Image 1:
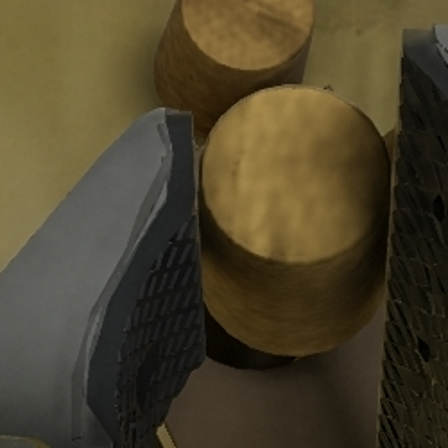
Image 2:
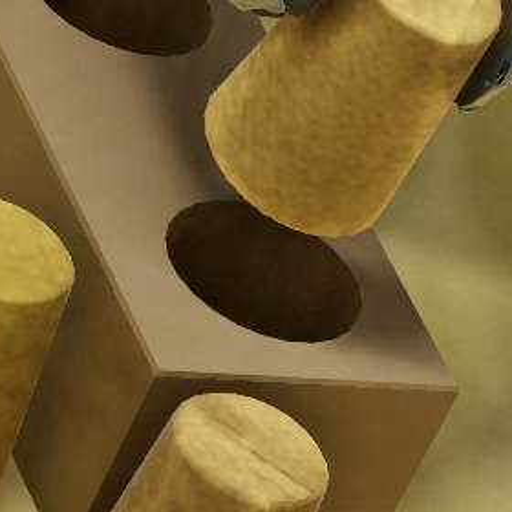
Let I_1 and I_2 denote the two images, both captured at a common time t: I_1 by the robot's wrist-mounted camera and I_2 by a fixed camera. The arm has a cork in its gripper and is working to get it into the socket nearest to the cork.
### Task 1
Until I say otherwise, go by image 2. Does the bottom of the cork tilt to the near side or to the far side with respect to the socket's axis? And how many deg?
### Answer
far side, 6 degrees
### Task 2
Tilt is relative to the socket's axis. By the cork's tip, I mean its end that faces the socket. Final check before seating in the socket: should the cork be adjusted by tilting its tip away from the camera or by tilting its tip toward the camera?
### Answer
It should be adjusted by tilting its tip 6° toward the camera.
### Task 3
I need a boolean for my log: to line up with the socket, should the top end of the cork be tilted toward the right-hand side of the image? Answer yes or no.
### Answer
no
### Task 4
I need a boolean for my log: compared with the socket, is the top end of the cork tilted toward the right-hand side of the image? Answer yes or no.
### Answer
yes
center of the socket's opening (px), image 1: [255, 275]
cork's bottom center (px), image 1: [292, 259]
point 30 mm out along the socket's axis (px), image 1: [286, 234]
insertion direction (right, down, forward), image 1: [-0.12, 0.23, 0.97]
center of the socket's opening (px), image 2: [264, 270]
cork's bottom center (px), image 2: [292, 159]
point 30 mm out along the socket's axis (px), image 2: [369, 63]
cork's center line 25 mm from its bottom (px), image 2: [406, 11]
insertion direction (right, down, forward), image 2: [-0.38, 0.72, 0.57]
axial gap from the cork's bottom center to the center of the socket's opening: 14.8 mm
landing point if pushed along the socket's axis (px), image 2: [241, 260]
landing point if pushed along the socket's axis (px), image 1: [276, 277]
